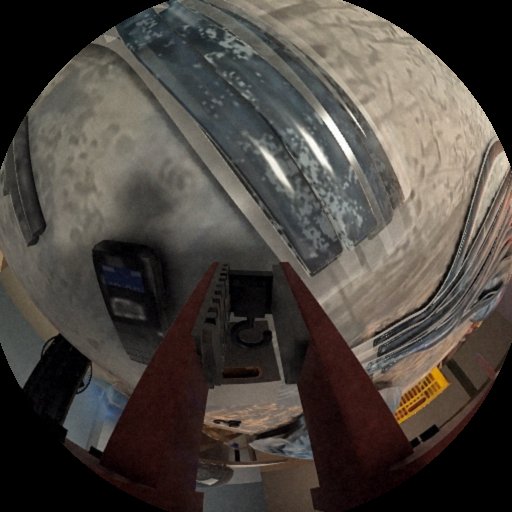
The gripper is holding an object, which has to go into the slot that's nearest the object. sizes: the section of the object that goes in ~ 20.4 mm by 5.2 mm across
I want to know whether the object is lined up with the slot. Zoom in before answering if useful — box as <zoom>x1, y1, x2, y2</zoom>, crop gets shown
<zoom>180, 230, 330, 380</zoom>
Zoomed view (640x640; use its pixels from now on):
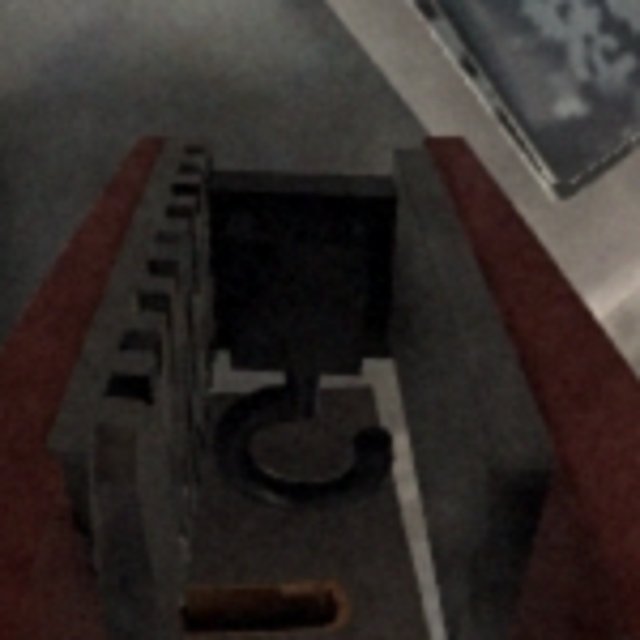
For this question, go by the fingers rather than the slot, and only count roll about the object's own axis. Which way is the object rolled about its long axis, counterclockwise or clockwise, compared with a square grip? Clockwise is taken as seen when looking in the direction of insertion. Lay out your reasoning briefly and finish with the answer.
Across its leading end, its midline runs from (260, 508) to (345, 513)
Square in the fingers, that would run from (260, 511) to (345, 510)
So it's rolled about 6° clockwise
So: clockwise
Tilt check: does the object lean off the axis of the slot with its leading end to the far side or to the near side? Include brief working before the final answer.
If it were straight, the object would be seen about 38° from end-on
It's seen about 40° from end-on
Its back end leans 40 - 38 = 2° to the far side, so its leading end points to the near side
So: near side
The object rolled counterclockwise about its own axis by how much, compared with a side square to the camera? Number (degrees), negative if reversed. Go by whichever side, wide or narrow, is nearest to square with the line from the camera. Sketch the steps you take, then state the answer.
Across its leading end, its midline runs from (260, 508) to (345, 513)
Square to the camera, that would run from (260, 511) to (345, 510)
So it's rolled about 5° clockwise
So: -5
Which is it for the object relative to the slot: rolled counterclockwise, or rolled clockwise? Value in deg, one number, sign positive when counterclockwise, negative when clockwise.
-9
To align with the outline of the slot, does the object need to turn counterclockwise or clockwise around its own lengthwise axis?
counterclockwise
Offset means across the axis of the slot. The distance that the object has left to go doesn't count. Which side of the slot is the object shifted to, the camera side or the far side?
The far side, 3.9 mm.
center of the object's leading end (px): (302, 511)
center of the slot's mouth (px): (253, 609)
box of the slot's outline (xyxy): [169, 583, 339, 633]
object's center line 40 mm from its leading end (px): (300, 219)
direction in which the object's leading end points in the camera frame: [-0.01, 0.93, 0.37]
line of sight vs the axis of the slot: 31°
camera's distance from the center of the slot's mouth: 10.9 cm
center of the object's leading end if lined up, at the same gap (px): (246, 538)
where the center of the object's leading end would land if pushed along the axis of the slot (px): (303, 583)
